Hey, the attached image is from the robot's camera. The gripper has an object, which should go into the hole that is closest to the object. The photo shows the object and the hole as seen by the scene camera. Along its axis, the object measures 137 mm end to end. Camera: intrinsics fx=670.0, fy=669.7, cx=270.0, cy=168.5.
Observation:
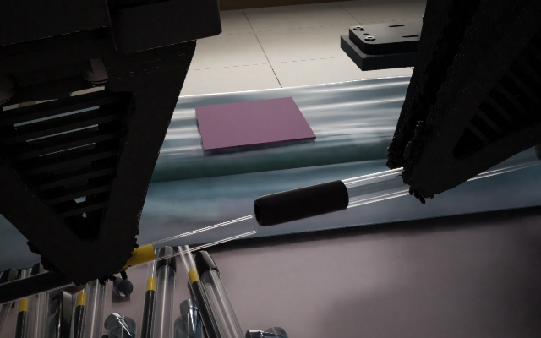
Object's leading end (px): (253, 223)
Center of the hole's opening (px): (258, 212)
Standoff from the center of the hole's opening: 0.24 cm
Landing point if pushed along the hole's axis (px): (261, 221)
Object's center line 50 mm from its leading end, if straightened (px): (87, 269)
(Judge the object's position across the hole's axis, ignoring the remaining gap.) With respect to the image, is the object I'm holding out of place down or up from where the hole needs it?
down
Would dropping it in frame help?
No
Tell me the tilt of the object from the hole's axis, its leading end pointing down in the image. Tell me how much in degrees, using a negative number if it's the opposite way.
0
